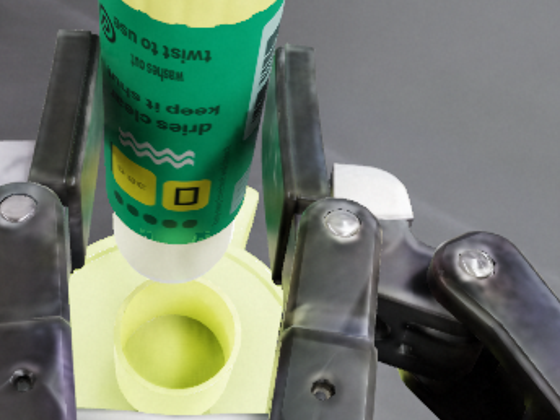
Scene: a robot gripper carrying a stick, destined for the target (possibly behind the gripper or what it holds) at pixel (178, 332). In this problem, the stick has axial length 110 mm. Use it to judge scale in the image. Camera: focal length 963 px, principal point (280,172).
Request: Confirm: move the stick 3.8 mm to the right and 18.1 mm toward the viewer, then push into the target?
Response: Not yet. Tilt the stick's rear end 5 deg toward the viewer, pivoting on its lower end. Then make that move, and push it straight in.
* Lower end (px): (172,237)
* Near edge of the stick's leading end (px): (166,285)
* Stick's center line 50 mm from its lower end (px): (182,115)
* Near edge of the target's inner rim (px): (171,389)
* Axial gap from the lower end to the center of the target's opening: 15.0 mm
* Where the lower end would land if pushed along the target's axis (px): (170,261)
